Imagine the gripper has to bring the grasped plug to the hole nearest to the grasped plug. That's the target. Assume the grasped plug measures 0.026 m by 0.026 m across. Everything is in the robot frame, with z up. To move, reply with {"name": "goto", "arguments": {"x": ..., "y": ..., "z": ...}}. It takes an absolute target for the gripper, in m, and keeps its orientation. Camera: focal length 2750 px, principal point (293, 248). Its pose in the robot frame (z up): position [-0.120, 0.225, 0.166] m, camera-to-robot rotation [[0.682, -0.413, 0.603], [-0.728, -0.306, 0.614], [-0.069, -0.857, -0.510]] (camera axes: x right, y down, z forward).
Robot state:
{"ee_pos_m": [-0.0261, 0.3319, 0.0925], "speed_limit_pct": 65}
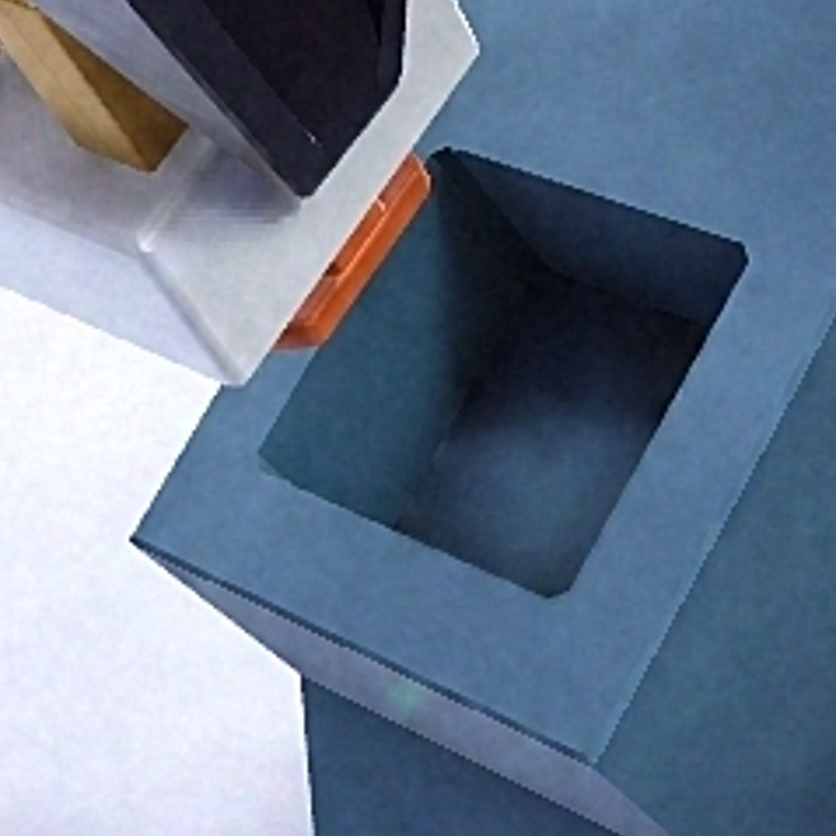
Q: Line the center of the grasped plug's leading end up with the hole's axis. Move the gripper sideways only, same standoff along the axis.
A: {"name": "goto", "arguments": {"x": -0.0231, "y": 0.3262, "z": 0.0946}}
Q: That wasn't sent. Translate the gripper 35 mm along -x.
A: {"name": "goto", "arguments": {"x": -0.0611, "y": 0.3319, "z": 0.0925}}
